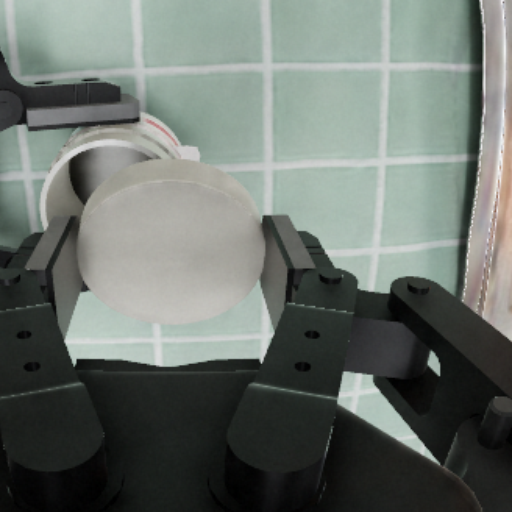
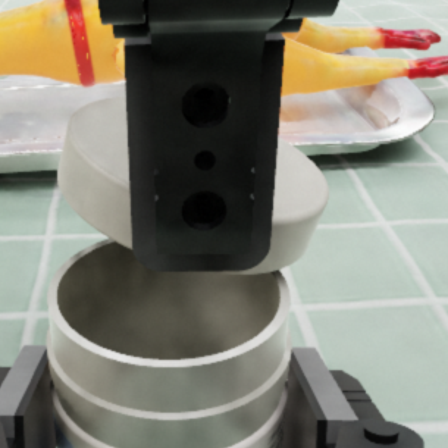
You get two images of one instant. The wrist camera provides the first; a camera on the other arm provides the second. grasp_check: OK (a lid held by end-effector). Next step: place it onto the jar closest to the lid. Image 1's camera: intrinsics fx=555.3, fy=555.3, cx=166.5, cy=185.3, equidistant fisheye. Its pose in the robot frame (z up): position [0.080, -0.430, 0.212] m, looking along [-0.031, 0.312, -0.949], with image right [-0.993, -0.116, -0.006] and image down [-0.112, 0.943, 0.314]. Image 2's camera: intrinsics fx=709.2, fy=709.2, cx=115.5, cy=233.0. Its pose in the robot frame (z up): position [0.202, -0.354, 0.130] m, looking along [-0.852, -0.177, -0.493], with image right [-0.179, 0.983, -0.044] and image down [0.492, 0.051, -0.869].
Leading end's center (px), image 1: (170, 235)
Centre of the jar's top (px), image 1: (112, 212)
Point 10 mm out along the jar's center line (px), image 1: (109, 224)
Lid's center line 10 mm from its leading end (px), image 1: (170, 258)
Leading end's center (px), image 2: (184, 199)
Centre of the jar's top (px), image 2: (167, 287)
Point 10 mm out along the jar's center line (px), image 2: (166, 242)
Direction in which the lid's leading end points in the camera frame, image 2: [-0.22, 0.84, 0.50]
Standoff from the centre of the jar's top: 9.8 mm
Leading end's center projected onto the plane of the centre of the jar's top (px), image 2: (184, 240)
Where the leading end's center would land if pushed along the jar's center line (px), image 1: (170, 223)
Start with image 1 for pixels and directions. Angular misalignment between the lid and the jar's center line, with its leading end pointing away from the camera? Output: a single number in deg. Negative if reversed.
-15
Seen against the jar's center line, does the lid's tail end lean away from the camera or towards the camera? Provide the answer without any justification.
Away
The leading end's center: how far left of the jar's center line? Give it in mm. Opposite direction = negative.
-18.3
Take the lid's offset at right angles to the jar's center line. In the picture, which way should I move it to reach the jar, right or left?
left
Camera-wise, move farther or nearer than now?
Nearer
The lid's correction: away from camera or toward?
Toward the camera.
